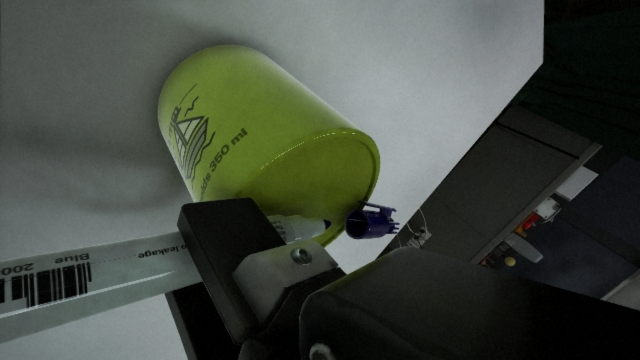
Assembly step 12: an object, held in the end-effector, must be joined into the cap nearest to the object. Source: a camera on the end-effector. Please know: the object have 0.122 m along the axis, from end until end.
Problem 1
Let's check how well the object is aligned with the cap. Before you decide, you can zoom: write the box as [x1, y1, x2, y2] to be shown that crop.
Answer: [280, 160, 380, 260]
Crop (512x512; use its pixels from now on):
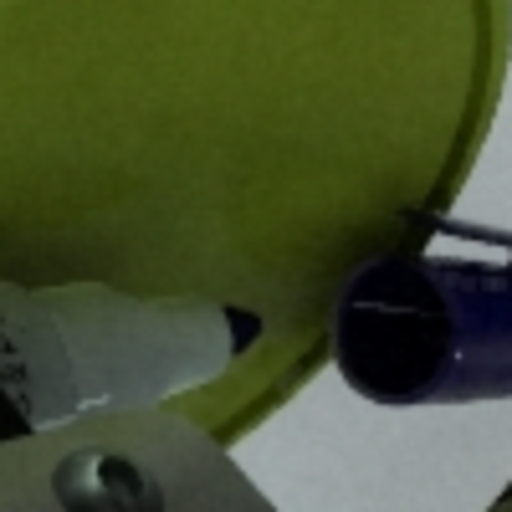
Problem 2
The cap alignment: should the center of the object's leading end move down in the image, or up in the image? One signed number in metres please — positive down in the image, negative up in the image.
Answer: 0.0001
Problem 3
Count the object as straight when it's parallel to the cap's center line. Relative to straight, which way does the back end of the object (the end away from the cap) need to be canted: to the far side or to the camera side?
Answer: Camera side
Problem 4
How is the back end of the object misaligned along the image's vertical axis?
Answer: Tilted down
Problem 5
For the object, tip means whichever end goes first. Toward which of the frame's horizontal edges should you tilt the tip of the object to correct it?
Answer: Toward the bottom edge
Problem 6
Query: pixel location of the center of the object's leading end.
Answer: [257, 324]
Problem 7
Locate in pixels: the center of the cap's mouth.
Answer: [390, 328]
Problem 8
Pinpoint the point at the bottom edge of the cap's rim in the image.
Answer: [390, 395]
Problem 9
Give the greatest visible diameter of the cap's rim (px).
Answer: 132 px
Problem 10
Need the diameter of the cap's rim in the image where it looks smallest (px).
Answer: 112 px
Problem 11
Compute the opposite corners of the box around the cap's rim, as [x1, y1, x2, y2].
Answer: [336, 262, 448, 394]
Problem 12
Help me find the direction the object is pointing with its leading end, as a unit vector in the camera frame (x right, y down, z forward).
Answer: [0.67, -0.03, 0.74]
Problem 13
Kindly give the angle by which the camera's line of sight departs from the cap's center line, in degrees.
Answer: 31°
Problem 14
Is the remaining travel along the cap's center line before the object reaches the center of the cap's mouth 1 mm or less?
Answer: No
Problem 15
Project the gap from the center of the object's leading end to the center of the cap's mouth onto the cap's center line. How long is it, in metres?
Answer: 0.0230 m
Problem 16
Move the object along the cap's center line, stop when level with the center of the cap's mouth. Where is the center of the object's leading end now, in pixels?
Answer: [393, 327]
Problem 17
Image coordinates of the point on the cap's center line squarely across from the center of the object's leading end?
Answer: [254, 324]
